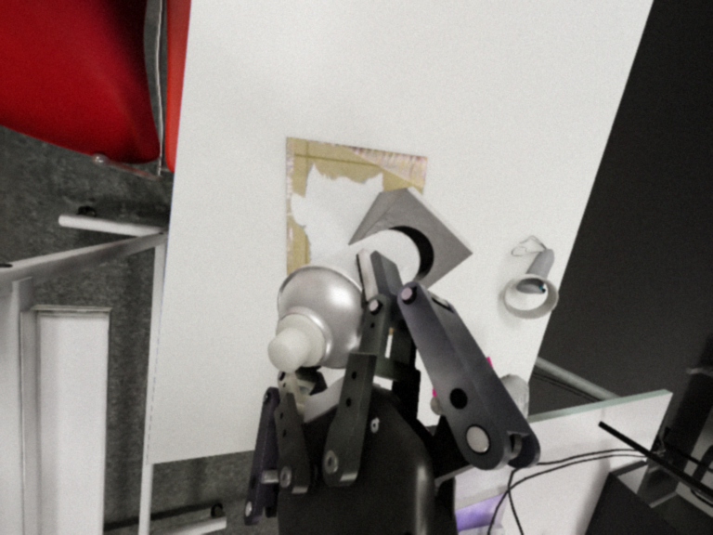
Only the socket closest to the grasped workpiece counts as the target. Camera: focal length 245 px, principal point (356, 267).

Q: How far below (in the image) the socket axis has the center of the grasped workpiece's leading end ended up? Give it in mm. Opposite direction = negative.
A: +3.6
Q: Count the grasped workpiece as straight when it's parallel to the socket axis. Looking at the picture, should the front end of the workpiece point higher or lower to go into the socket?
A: higher
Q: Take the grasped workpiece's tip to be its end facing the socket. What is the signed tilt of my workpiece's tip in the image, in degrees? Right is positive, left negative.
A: 3°
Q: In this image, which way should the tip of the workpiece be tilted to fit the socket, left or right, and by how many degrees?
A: Left, 3 degrees
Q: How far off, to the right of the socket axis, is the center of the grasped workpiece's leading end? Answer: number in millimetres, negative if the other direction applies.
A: -12.7
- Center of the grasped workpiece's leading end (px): (389, 259)
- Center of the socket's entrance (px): (401, 256)
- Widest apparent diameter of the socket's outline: 62 px
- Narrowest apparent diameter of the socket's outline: 58 px
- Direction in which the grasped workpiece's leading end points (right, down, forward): [0.38, -0.27, 0.88]
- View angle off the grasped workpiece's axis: 21°
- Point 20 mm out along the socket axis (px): (398, 262)
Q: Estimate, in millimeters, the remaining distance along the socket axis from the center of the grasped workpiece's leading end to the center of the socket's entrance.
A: Can't tell exactly from this far: probably 0 to 28 mm. A closer look would help.
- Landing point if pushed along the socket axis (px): (390, 258)
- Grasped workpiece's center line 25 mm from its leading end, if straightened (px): (384, 267)
